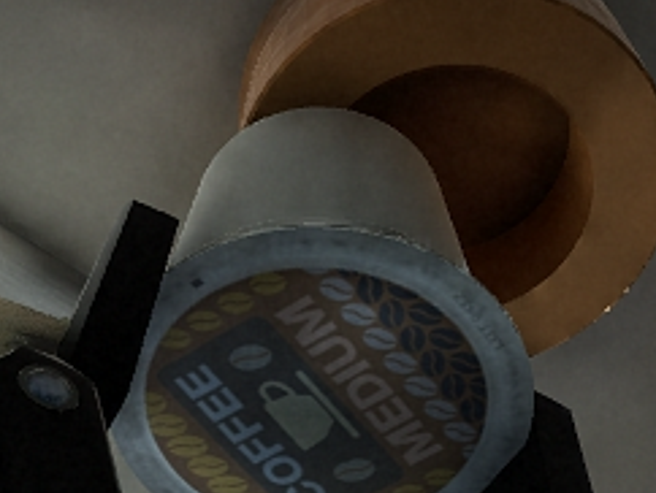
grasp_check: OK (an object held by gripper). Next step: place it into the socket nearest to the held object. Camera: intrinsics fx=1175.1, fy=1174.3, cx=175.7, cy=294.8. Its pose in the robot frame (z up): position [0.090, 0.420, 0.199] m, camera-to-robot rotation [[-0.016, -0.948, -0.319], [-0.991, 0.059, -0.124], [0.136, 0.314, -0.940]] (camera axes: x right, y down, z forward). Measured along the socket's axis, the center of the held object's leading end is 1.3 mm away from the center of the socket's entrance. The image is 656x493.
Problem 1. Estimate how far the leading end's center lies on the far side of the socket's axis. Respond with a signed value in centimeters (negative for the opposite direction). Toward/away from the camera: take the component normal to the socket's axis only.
+0.08
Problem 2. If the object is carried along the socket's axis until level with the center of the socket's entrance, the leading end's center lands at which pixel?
(317, 211)
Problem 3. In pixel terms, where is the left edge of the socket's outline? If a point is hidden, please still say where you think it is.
(307, 208)
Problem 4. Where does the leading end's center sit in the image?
(317, 215)
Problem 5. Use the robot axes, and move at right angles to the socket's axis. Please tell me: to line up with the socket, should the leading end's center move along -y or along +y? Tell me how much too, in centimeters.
-y, 1.82 cm
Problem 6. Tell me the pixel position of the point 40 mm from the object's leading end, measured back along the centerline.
(314, 383)
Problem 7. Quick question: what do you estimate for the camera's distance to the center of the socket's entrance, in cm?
17.8 cm
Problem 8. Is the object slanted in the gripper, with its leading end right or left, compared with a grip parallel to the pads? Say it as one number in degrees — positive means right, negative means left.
-3
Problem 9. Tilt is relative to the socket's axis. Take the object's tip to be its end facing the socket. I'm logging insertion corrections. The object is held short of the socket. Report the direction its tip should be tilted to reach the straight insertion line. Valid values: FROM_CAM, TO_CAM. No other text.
FROM_CAM
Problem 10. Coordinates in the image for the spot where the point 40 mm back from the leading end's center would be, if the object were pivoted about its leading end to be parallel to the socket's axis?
(311, 367)
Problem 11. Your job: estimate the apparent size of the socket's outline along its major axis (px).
287 px
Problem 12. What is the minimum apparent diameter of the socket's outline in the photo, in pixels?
250 px
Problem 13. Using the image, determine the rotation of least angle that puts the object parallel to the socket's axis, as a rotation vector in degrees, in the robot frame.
[-1, 3, -1]
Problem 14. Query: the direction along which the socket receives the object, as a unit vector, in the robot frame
[0.22, -0.26, -0.94]
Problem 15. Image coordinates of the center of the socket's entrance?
(447, 197)
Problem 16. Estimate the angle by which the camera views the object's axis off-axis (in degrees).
31 degrees
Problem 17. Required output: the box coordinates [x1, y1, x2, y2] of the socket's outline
[307, 64, 593, 316]
